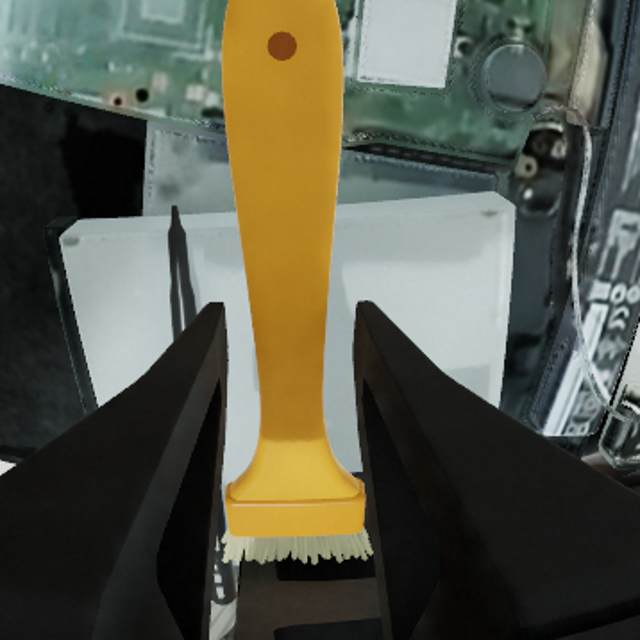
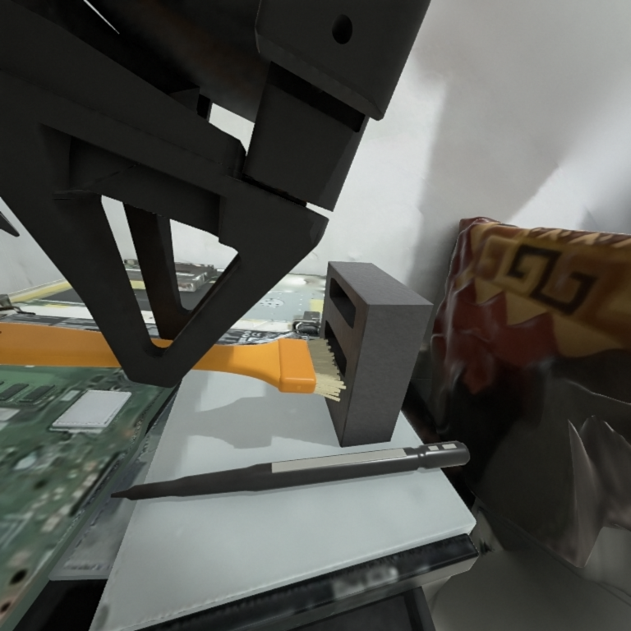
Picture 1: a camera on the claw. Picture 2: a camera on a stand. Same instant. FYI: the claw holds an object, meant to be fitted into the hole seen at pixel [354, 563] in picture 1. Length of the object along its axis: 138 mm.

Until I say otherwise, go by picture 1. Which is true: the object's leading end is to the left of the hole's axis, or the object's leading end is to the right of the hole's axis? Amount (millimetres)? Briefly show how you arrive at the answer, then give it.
Leading end at (297, 553), hole at (354, 563)
Gap along the axis ≈ 3.5 mm
Pushed straight in, it lands at (298, 561)
Its miss has a component of 56.7 px left
Scale that way ≈ 3.98 px/mm
Offset = 56.7 / 3.98 = 14.2 mm
Answer: 14.2 mm left

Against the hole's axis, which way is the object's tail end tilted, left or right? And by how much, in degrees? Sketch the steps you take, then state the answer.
Leading end at (297, 553)
50 mm back along its center line: (292, 413)
If it were straight, that would be at (284, 396)
The difference has a component of 8.5 px right
At about 4.85 px/mm, that's 8.5 / 4.85 = 1.8 mm
Its tail end leans asin(1.8 / 50) = 2° that way, so its leading end points left
Answer: 2 deg right

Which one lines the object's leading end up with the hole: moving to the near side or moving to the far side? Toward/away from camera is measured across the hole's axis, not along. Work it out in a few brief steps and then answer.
Picture 1: leading end at (297, 553), hole at (354, 563)
Picture 2: leading end at (334, 366), hole at (334, 345)
Let g be the gap along the axis, d the offset away from picture 1's camera, and s the offset to the right in picture 1
s ≈ -14.3 mm
In picture 1 it looks 2.7 mm out along the axis: 0.66 g + 0.75 d + 0.05 s = 2.7
In picture 2 it looks 0.3 mm out along the axis: 0.96 g + 0.16 d + 0.23 s = 0.3
Solving: g = 3.5 mm, d = 1.5 mm
Answer: near side

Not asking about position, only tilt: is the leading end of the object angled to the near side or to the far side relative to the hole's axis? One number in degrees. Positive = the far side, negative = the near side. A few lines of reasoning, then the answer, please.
Leading end at (297, 553)
50 mm back along its center line: (292, 413)
If it were straight, that would be at (284, 396)
The difference has a component of 16.0 px to the near side
At about 2.6 px/mm, that's 16.0 / 2.6 = 6.2 mm
Its tail end leans asin(6.2 / 50) = 7° that way, so its leading end points to the far side
Answer: +7

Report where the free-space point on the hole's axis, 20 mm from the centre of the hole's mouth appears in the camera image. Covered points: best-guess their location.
(354, 510)

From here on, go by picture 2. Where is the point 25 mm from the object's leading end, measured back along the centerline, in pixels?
(279, 361)

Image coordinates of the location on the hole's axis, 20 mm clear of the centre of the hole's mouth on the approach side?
(294, 346)

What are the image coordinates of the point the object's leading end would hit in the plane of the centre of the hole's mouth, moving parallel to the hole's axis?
(341, 365)

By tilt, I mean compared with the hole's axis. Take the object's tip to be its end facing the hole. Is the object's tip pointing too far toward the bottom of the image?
Yes

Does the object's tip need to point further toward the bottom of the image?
No

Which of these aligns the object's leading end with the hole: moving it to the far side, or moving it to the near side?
far side

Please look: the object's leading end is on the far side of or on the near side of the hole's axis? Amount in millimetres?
10.5 mm to the near side

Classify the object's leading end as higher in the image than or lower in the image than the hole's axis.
lower

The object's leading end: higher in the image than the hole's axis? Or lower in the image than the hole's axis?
lower
